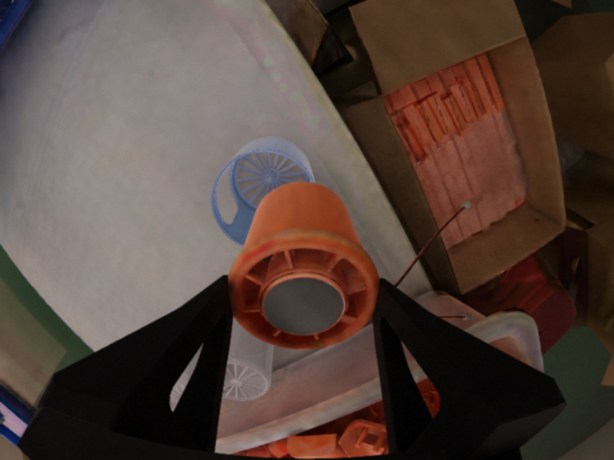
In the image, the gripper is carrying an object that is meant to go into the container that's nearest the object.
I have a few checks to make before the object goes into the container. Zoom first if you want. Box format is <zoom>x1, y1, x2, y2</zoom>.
<zoom>180, 100, 470, 390</zoom>
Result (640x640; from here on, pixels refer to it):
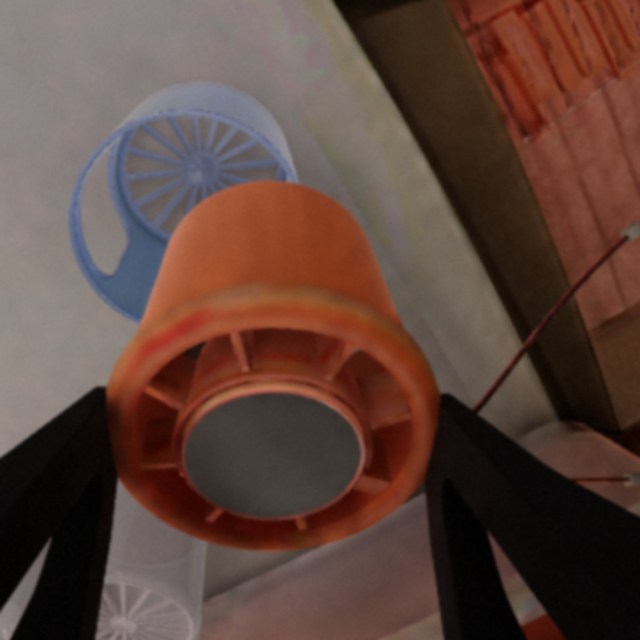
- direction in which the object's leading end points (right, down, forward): [-0.02, -0.51, 0.86]
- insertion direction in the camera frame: [-0.04, -0.42, 0.91]
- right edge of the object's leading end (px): (373, 287)

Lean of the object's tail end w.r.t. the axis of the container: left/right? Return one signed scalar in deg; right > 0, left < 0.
-1

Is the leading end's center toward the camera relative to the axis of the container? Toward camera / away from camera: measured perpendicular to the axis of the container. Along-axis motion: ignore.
no
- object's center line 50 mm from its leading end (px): (272, 424)
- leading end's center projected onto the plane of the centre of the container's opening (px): (268, 271)
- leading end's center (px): (269, 279)

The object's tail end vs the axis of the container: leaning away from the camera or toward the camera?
away

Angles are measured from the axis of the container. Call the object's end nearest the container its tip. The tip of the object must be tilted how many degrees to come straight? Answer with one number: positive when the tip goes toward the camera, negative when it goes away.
-6°
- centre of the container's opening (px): (186, 229)
